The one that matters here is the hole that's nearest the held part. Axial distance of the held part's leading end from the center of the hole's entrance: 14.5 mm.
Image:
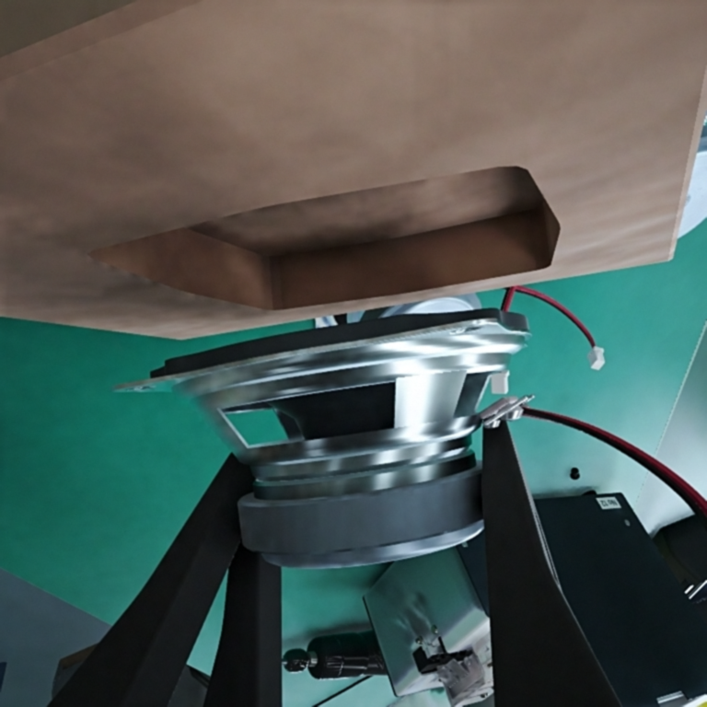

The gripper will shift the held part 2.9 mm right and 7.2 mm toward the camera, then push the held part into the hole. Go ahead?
Not yet. Swing the held part's tail end 3.1 degrees left, pivoting on its leading end. Then make that move, and push it straight in.
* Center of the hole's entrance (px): [354, 262]
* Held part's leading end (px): [346, 348]
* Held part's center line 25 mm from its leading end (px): [365, 482]
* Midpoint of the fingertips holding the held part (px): [369, 446]
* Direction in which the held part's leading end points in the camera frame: [-0.14, -0.99, 0.10]
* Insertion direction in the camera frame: [-0.09, -0.99, 0.11]
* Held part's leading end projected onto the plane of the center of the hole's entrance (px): [339, 272]
